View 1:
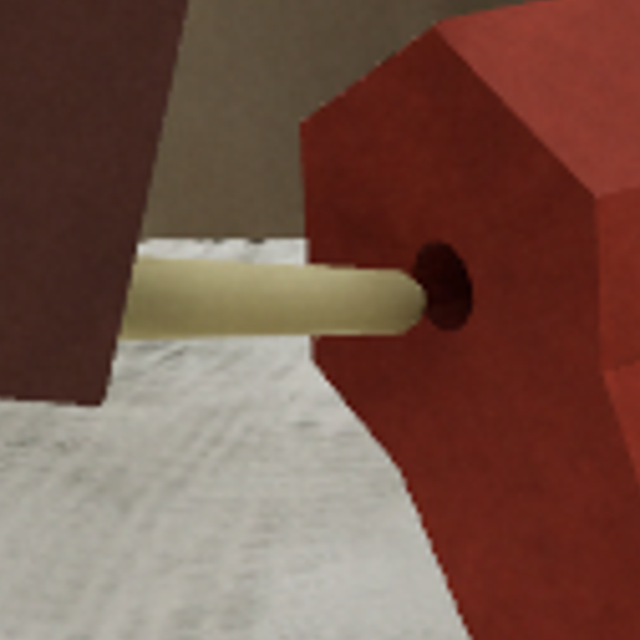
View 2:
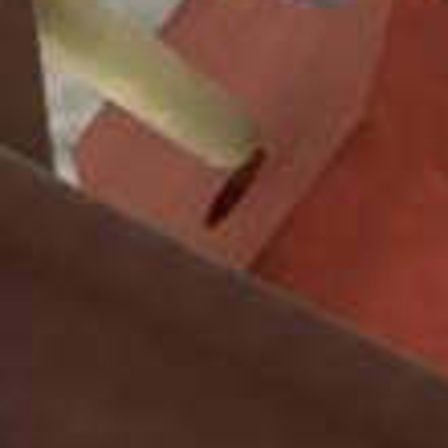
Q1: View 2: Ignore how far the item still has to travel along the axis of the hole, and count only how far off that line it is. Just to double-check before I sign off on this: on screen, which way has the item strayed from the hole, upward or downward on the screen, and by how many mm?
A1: Upward, 2.0 mm
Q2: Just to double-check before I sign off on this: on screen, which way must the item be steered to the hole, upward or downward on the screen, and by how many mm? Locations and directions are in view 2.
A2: Downward, 2.0 mm
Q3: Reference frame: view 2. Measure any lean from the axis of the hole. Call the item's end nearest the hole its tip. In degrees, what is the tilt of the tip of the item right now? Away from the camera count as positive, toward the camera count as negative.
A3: +12.8°
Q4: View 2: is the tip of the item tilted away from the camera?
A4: yes
